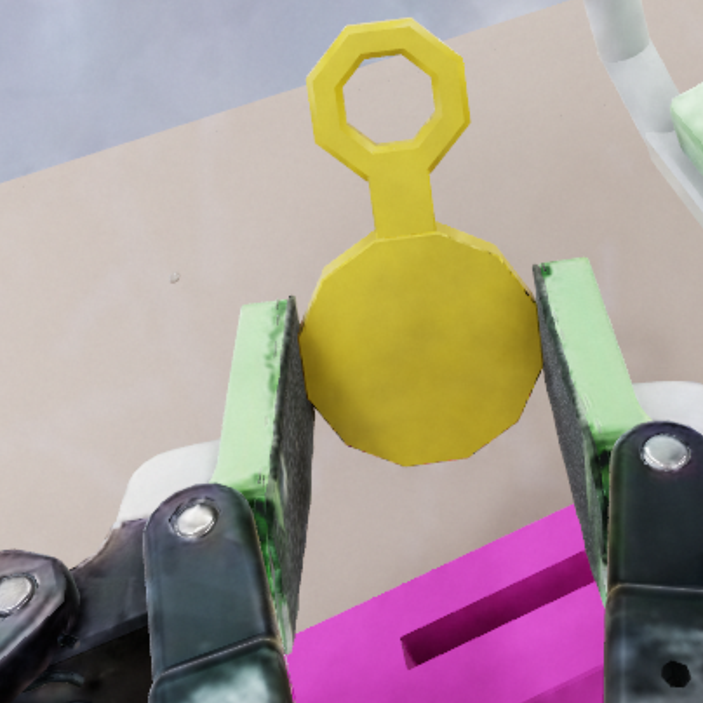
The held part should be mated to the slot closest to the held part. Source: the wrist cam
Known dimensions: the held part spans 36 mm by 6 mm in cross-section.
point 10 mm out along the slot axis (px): [484, 565]
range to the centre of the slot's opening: 19.5 cm
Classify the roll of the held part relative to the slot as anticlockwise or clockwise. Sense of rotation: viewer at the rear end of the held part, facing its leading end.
clockwise
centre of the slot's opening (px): [504, 606]
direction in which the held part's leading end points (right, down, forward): [0.12, 0.98, 0.15]
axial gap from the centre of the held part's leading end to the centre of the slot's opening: 34.5 mm
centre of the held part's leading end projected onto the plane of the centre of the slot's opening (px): [506, 602]
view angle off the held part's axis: 62°
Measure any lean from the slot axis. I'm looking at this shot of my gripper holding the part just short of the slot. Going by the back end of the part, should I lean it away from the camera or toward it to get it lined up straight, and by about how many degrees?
Toward the camera, 11°
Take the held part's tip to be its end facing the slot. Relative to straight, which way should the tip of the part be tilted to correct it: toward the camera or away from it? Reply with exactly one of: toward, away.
away
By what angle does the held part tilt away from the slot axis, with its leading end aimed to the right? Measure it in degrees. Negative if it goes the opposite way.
-17
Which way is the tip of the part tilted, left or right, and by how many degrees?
Left, 17 degrees
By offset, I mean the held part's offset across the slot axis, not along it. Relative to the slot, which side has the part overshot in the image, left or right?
Right
